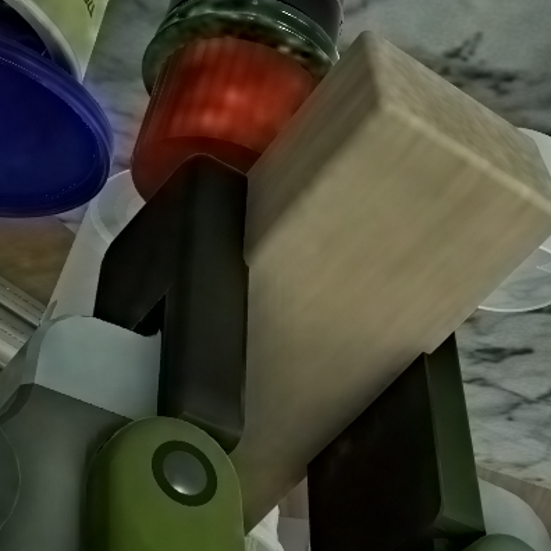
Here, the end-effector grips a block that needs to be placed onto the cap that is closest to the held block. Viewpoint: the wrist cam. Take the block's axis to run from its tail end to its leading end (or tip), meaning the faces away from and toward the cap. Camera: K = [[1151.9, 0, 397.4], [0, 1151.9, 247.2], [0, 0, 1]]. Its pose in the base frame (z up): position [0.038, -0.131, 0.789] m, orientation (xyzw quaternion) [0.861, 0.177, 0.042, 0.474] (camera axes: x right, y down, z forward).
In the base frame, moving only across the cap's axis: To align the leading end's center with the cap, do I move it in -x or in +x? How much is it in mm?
7.5 mm -x
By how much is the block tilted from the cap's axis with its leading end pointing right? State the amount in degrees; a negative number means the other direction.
-9
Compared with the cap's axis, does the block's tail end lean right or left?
Right
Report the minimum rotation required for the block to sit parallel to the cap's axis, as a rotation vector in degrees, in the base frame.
[21, -6, 0]
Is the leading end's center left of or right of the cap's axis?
Right
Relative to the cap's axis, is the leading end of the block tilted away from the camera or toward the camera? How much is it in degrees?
21 degrees away
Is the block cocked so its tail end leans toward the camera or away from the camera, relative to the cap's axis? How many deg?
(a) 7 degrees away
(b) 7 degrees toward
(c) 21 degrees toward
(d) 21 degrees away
c
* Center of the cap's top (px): (217, 192)
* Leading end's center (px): (257, 305)
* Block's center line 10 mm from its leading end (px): (261, 363)
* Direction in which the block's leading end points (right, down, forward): [-0.14, -0.62, 0.77]
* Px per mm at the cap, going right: 7.9
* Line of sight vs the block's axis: 41 degrees
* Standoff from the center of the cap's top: 15.8 mm
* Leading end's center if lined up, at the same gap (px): (193, 297)
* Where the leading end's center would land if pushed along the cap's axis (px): (277, 200)
